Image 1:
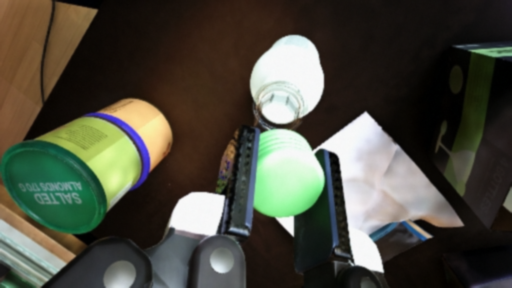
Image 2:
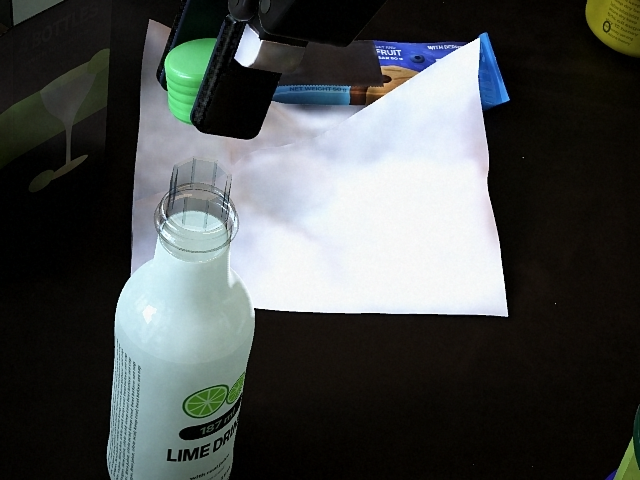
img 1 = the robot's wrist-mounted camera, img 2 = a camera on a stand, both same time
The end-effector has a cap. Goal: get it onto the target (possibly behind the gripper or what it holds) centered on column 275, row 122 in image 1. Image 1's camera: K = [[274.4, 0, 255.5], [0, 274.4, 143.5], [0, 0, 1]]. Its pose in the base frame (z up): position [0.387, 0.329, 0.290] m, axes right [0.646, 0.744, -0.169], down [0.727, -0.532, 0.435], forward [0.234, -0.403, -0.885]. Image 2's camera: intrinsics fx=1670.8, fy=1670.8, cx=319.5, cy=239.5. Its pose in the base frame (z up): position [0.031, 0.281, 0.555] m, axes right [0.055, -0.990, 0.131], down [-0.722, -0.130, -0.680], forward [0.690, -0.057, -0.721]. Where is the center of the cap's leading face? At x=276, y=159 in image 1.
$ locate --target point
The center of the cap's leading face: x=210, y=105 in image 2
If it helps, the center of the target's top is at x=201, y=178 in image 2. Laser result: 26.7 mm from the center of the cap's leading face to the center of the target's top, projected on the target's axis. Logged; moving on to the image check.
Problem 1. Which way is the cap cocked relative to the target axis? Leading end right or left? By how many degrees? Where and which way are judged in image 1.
left, 15°
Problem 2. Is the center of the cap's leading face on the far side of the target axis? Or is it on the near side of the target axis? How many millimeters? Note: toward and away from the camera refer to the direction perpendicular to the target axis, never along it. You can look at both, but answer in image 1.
far side, 3.2 mm
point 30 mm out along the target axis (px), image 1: x=266, y=153
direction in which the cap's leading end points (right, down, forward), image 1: [-0.09, -0.45, 0.89]
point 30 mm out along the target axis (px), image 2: x=209, y=109
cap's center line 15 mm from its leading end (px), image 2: x=205, y=63
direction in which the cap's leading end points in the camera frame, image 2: [0.05, 0.81, 0.59]
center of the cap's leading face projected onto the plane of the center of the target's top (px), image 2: x=203, y=166
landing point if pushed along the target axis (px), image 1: x=282, y=130
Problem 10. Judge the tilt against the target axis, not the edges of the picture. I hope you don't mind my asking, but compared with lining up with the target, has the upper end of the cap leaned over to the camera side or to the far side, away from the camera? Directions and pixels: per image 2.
Far side
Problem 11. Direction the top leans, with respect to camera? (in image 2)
Away from the camera.
